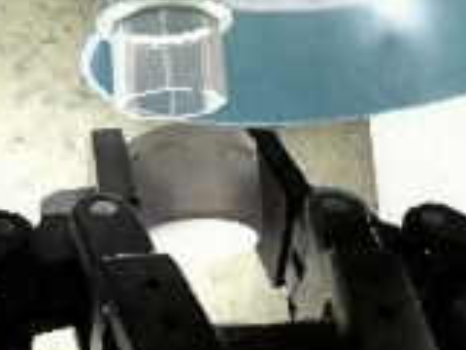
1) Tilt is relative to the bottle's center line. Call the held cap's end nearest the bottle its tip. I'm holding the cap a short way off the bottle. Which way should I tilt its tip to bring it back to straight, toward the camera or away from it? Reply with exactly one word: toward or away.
toward
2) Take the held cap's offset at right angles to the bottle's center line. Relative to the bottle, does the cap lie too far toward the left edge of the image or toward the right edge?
It lies too far toward the right edge.
